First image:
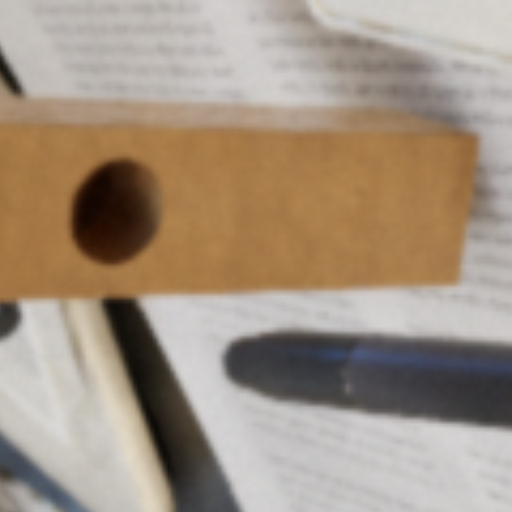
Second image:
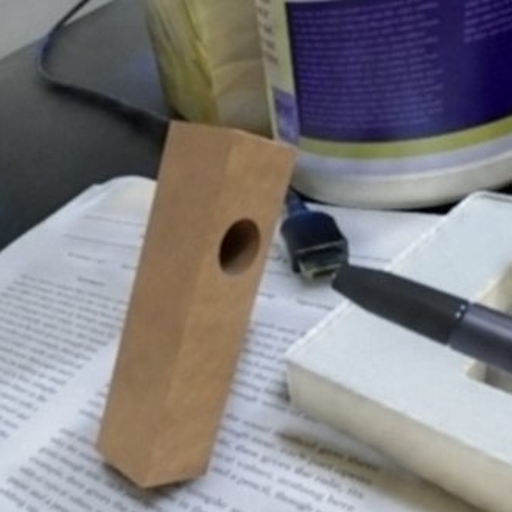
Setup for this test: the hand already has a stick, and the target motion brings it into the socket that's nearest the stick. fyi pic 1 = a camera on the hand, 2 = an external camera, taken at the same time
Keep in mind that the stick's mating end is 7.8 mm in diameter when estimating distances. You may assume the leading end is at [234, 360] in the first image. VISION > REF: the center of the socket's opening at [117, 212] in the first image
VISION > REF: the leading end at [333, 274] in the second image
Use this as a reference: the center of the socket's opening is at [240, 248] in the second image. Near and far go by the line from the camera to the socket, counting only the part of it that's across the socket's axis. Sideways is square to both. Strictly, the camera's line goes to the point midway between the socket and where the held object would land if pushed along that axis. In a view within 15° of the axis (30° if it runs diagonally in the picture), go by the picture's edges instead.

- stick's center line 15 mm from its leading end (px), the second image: [418, 308]
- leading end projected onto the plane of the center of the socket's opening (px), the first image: [95, 290]
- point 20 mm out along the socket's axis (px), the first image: [209, 252]
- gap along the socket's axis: 29.8 mm
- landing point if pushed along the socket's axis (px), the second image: [211, 236]
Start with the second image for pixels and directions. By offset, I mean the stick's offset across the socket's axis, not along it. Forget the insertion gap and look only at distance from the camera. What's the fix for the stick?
Move it away from the camera.
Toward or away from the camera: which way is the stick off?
Toward the camera
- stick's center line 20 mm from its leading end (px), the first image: [361, 372]
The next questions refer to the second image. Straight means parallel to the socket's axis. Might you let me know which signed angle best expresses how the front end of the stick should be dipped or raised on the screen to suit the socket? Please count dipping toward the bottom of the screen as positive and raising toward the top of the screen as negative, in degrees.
+4.1°
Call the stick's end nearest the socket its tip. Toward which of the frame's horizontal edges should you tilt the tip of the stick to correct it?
Toward the bottom edge
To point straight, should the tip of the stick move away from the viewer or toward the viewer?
away
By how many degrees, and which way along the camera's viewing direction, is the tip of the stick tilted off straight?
13.3° toward the camera
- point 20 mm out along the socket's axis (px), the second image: [316, 272]
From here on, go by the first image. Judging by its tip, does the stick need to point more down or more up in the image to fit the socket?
up
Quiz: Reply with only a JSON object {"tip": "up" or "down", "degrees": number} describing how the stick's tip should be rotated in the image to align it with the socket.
{"tip": "up", "degrees": 13.9}
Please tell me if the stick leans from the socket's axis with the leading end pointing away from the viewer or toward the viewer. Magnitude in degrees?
0.5° toward
